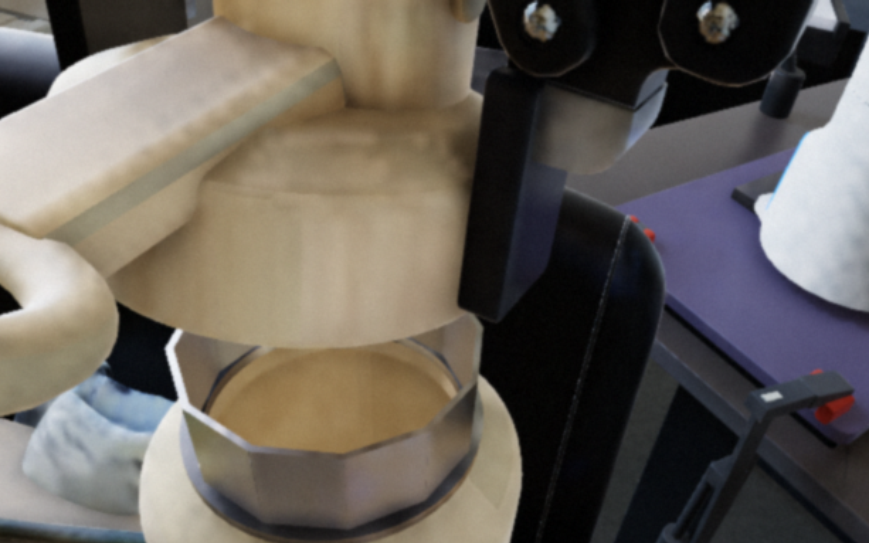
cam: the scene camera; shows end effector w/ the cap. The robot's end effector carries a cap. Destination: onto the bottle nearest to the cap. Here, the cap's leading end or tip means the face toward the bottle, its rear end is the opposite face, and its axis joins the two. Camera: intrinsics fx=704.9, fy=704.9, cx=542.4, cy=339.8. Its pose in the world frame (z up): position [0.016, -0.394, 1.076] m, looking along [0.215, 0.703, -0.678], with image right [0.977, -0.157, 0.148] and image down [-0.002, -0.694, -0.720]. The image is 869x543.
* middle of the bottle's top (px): (333, 337)
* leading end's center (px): (308, 234)
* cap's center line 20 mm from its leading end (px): (309, 124)
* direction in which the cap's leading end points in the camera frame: [-0.19, 0.81, 0.55]
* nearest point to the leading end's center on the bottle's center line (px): (325, 223)
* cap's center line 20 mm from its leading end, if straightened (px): (298, 131)

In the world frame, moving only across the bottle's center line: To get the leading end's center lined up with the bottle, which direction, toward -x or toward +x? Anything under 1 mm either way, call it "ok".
+x

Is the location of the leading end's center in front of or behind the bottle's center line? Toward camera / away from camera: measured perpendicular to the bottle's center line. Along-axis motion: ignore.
in front

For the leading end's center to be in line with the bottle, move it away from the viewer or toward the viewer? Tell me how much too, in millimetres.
3.2 mm away

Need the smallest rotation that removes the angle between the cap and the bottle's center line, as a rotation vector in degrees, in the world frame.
[8, -4, 0]

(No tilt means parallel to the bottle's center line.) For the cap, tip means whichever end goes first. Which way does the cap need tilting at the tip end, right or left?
Right

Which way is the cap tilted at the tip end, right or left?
Left

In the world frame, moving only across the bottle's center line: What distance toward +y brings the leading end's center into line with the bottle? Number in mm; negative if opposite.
3.5

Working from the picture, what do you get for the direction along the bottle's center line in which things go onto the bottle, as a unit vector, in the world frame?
[0.00, 0.00, -1.00]

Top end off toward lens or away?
away

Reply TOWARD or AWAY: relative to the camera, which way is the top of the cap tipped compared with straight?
AWAY

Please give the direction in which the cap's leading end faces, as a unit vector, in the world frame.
[-0.07, -0.15, -0.99]
